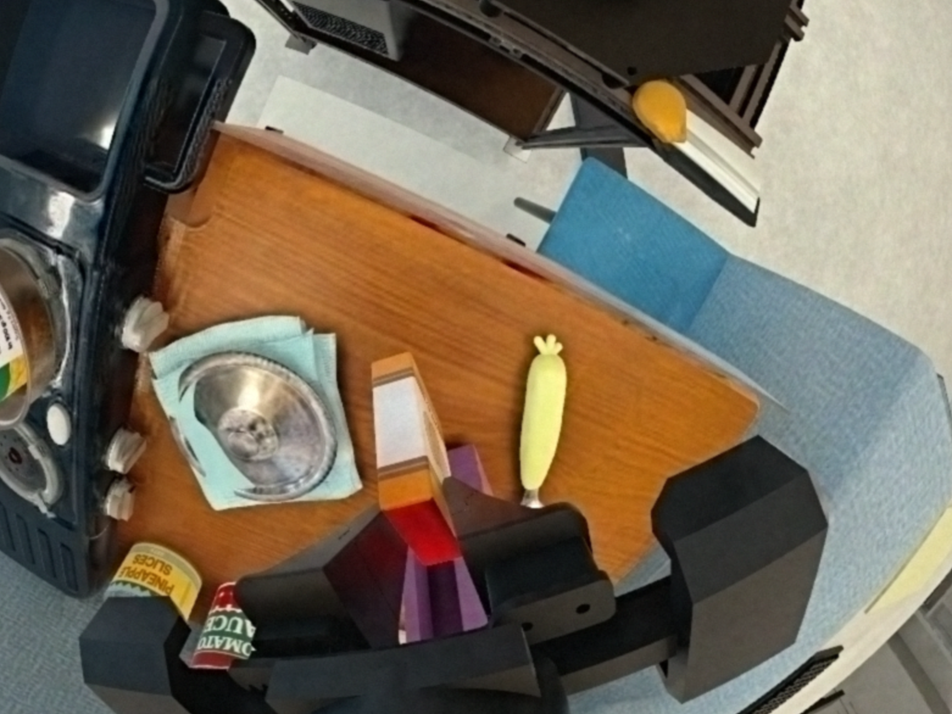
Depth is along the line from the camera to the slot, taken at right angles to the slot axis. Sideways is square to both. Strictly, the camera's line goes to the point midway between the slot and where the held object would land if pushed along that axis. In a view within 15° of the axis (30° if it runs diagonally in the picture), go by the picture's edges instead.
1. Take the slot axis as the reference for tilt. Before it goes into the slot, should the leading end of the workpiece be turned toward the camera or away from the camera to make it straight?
toward
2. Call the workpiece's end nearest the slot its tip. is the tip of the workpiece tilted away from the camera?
yes
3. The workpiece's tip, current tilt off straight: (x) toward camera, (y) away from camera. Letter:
y
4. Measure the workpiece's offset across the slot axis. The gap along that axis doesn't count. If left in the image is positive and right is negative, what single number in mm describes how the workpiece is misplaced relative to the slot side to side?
-20.1 mm
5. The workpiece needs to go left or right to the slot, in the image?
Left
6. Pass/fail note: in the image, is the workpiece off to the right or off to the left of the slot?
Off to the right
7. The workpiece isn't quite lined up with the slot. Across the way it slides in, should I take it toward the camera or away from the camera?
toward
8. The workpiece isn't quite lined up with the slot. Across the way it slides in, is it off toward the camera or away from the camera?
away
